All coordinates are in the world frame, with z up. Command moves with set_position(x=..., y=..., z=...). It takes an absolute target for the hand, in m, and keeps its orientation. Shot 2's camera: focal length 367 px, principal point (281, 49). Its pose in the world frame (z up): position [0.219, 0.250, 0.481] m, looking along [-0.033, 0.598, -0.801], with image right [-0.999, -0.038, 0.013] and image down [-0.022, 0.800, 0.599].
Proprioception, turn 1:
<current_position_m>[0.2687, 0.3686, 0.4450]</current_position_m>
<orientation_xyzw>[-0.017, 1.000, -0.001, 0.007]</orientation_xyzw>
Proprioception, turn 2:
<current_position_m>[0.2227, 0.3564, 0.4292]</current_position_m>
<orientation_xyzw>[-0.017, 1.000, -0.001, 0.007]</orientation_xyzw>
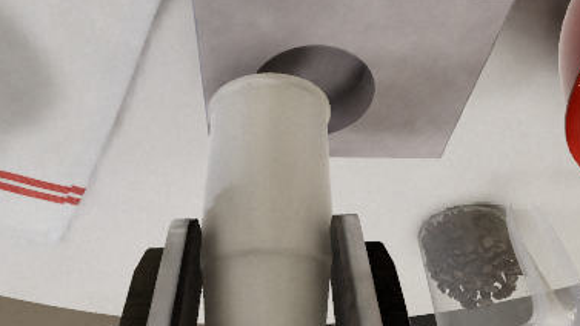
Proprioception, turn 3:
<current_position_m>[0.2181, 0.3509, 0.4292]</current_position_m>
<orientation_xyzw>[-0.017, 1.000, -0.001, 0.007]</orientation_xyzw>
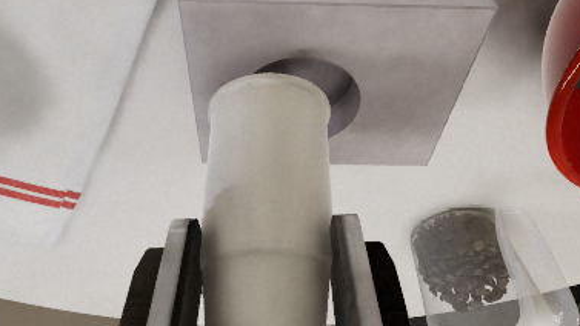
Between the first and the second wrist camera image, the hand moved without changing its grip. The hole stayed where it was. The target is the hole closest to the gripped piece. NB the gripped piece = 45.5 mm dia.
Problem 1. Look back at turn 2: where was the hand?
[0.2227, 0.3564, 0.4292]
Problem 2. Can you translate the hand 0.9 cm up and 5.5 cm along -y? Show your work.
Now at [0.2181, 0.3509, 0.4292]
Move by [0.0000, -0.0550, 0.0090]
x: 0.2181 + 0.0000 = 0.2181
y: 0.3509 - 0.0550 = 0.2959
z: 0.4292 + 0.0090 = 0.4382
Answer: set_position(x=0.2181, y=0.2959, z=0.4382)
